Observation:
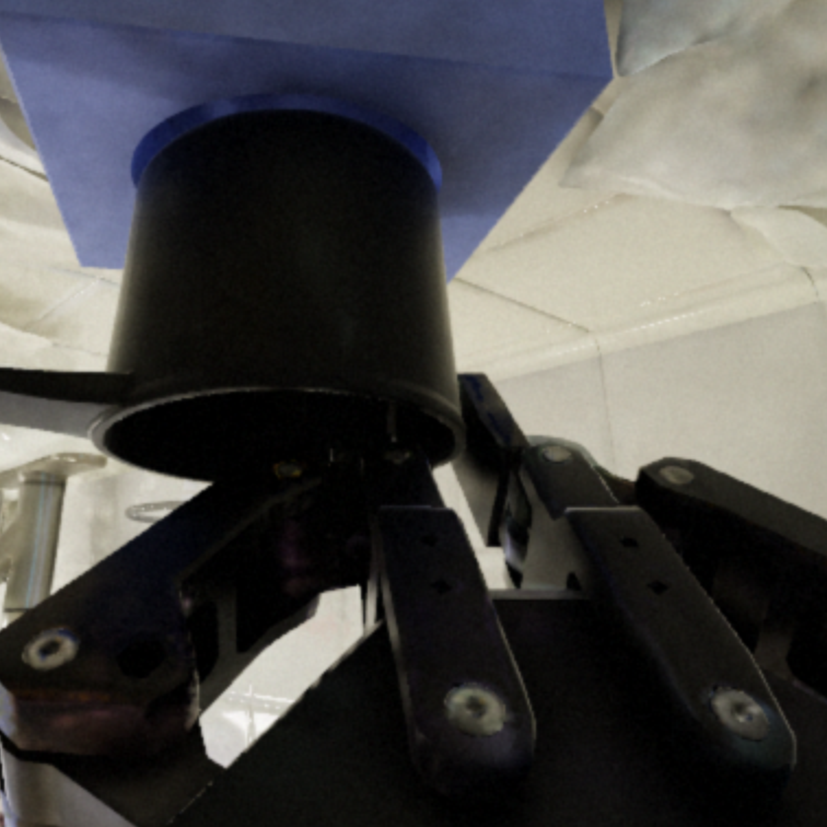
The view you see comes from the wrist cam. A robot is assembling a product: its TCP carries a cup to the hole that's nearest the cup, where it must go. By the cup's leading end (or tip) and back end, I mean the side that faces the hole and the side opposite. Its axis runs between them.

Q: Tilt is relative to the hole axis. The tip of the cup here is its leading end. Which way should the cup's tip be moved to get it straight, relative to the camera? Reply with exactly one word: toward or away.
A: toward

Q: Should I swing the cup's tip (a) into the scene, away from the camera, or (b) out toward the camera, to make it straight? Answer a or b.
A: b

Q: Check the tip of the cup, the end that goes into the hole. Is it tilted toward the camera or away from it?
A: Away from it
